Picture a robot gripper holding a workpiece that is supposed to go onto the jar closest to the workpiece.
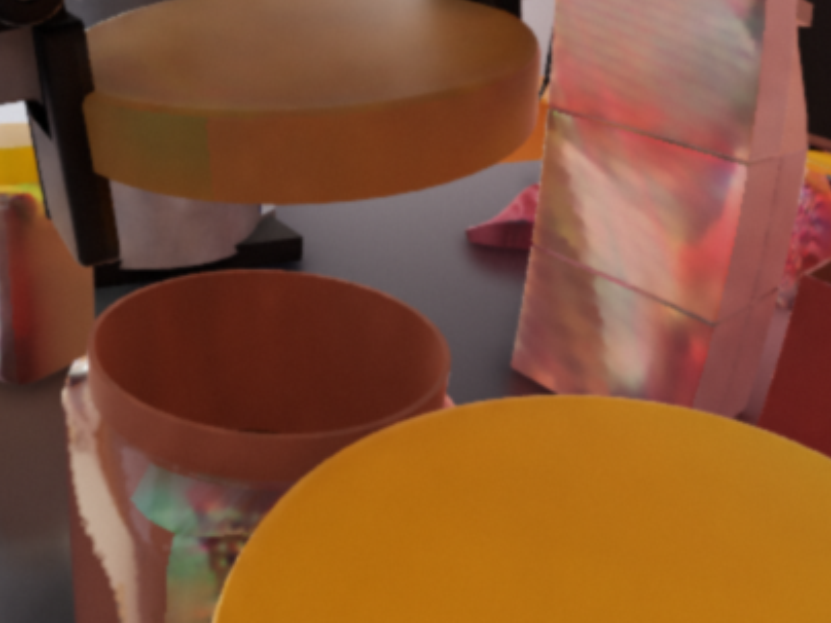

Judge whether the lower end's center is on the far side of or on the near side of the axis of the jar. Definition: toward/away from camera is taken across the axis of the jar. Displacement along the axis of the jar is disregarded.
Near side
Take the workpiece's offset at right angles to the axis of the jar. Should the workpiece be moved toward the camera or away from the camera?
away from the camera
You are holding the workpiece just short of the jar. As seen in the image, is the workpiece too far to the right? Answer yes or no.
Yes
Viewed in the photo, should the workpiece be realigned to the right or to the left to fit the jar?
Left
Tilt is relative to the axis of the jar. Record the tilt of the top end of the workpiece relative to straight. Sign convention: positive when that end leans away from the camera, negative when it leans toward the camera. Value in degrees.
-10°
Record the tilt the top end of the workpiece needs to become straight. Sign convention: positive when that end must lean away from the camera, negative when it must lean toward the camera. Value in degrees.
10°
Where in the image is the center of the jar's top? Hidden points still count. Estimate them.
(269, 337)
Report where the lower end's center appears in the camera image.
(297, 97)
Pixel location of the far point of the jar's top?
(275, 269)
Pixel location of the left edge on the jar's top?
(90, 325)
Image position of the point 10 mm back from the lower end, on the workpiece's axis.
(293, 38)
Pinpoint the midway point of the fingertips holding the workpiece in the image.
(304, 224)
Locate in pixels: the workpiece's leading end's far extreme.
(293, 35)
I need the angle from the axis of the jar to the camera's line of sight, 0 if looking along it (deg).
64
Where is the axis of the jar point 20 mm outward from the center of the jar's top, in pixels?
(274, 244)
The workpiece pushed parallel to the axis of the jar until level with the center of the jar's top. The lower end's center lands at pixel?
(283, 373)
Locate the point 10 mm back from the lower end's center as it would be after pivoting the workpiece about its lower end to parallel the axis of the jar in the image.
(298, 36)
